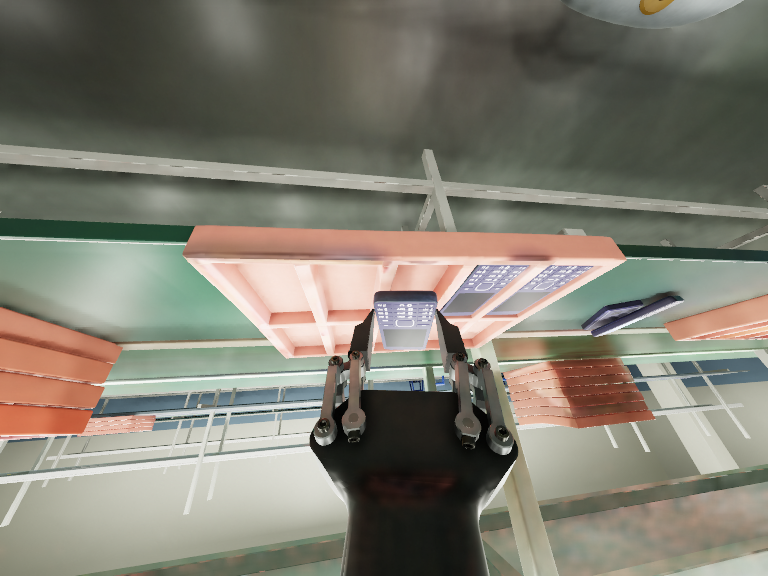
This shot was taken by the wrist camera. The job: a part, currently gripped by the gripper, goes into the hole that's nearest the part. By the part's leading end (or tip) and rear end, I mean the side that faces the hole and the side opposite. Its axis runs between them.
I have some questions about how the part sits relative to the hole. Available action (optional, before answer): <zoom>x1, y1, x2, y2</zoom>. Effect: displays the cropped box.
<zoom>320, 180, 520, 380</zoom>
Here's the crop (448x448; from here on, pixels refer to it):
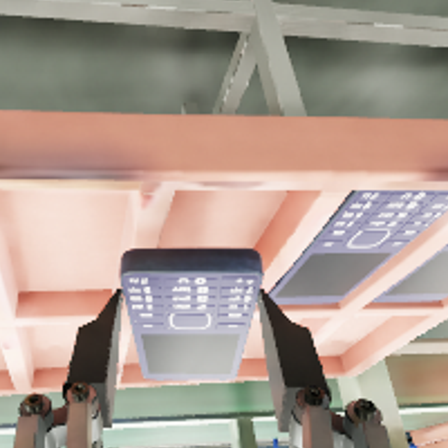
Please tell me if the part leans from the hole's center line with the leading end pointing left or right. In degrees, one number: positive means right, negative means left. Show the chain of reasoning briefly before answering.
Leading end at [189, 313]
10 mm back along its center line: [189, 332]
If it were straight, that would be at [191, 333]
The difference has a component of 2.0 px left
At about 2.07 px/mm, that's 2.0 / 2.07 = 1.0 mm
Its rear end leans asin(1.0 / 10) = 6° that way, so its leading end points right
Final answer: 6
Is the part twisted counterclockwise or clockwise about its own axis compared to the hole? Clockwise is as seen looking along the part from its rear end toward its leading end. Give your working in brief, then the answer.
Across its leading end, its midline runs from [138, 313] to [241, 313]
Matched to the hole, that would run from [138, 309] to [239, 317]
So it's rolled about 11° counterclockwise
Final answer: Counterclockwise
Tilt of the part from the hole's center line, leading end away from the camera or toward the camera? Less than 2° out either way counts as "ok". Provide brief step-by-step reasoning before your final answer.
If it were straight, the part would be seen about 70° from end-on
It's seen about 66° from end-on
Its rear end leans 70 - 66 = 4° toward the camera, so its leading end points away from the camera
Final answer: Away
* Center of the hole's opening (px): [209, 266]
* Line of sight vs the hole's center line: 65°
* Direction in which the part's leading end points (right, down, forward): [0.03, -0.85, 0.53]
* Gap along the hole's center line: 25.0 mm
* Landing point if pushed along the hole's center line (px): [183, 268]
